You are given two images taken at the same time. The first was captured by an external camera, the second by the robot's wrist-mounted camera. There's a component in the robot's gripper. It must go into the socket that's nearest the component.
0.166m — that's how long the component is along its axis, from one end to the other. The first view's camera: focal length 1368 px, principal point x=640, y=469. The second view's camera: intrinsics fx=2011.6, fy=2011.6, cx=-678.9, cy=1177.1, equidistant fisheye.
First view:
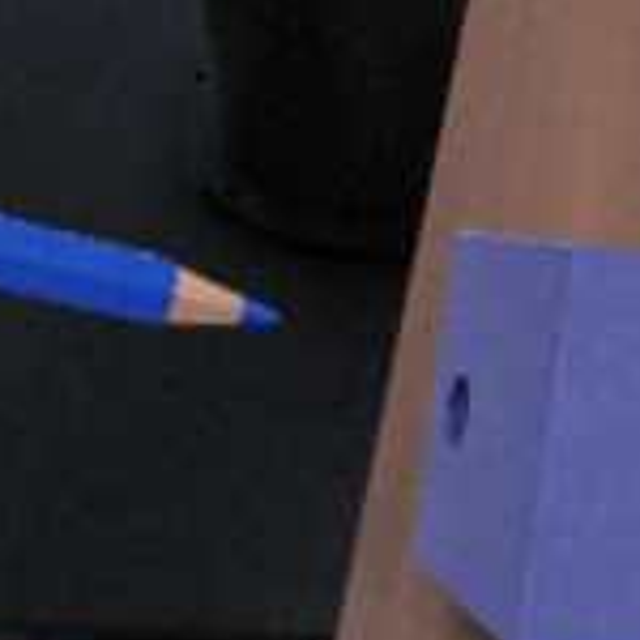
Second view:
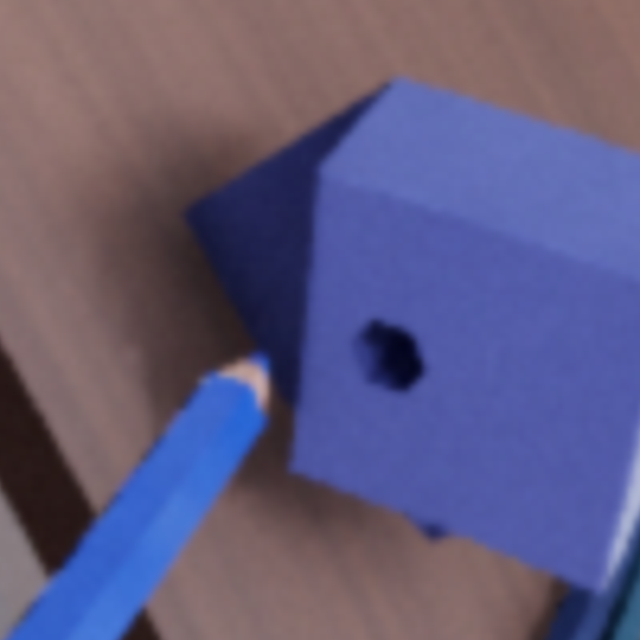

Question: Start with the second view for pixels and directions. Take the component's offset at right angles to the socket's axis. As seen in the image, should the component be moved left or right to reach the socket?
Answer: Right
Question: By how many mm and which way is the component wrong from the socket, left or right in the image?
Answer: 9.5 mm left
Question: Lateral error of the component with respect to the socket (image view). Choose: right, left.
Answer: Left
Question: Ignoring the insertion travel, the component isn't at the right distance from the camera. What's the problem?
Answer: It's too close to the camera.
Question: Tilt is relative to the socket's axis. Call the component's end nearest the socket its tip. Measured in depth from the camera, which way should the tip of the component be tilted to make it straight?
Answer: Toward the camera
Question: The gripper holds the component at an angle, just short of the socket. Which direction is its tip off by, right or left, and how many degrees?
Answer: Left, 2 degrees
